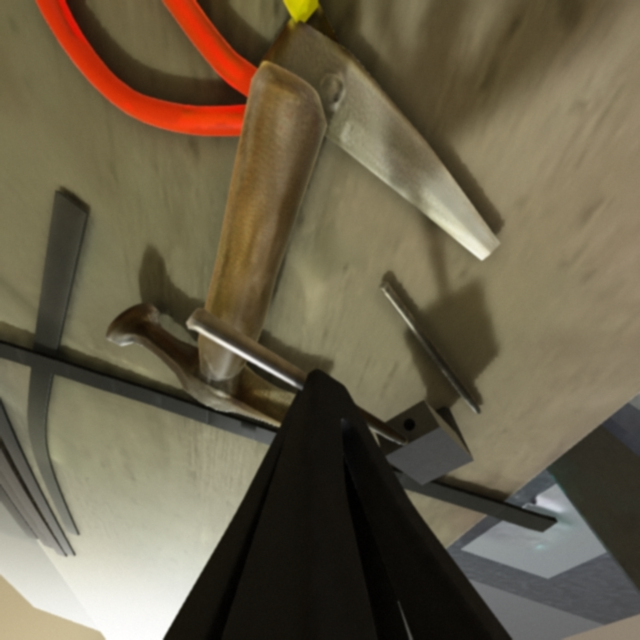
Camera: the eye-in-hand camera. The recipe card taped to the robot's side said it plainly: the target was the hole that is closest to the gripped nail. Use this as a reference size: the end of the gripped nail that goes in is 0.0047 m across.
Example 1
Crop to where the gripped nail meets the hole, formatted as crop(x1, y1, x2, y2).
crop(330, 380, 440, 490)
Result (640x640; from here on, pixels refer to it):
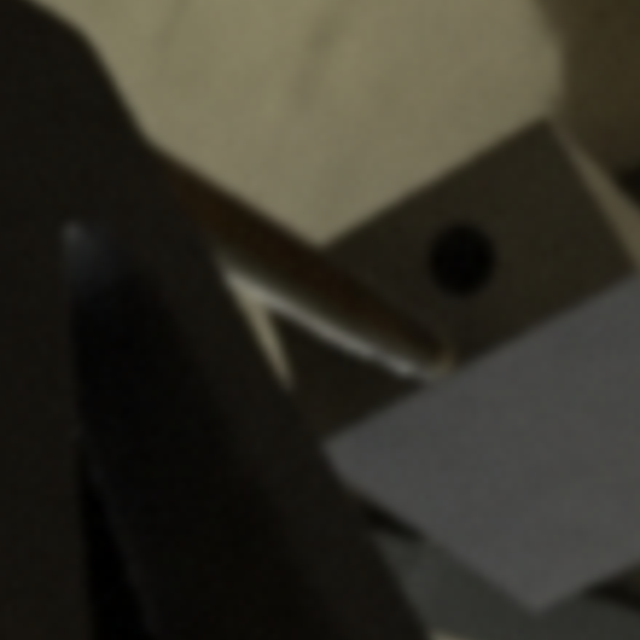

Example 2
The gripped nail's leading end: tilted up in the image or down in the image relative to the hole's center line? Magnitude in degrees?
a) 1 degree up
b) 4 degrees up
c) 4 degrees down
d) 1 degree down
b

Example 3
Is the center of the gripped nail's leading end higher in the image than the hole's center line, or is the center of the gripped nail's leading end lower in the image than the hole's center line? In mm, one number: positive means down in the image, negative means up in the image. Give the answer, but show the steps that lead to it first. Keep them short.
Leading end at x=430, y=353, hole at x=460, y=258
Gap along the axis ≈ 1.0 mm
Pushed straight in, it lands at x=437, y=359
Its miss has a component of 92.3 px down in the image
Scale that way ≈ 13.46 px/mm
Offset = 92.3 / 13.46 = 6.9 mm
Final answer: 6.9

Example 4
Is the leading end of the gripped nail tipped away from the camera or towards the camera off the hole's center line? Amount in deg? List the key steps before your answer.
Leading end at x=430, y=353
20 mm back along its center line: x=285, y=268
If it were straight, that would be at x=280, y=232
The difference has a component of 24.4 px towards the camera
At about 13.01 px/mm, that's 24.4 / 13.01 = 1.9 mm
Its tail end leans asin(1.9 / 20) = 5° that way, so its leading end points away from the camera
Final answer: 5 degrees away

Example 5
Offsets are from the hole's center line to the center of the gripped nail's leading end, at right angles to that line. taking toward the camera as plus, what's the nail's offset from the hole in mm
+3.1 mm

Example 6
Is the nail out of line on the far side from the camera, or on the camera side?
On the camera side, 3.1 mm.
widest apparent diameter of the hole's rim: 73 px
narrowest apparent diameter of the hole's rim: 68 px
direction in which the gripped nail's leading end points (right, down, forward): [0.66, 0.55, 0.50]
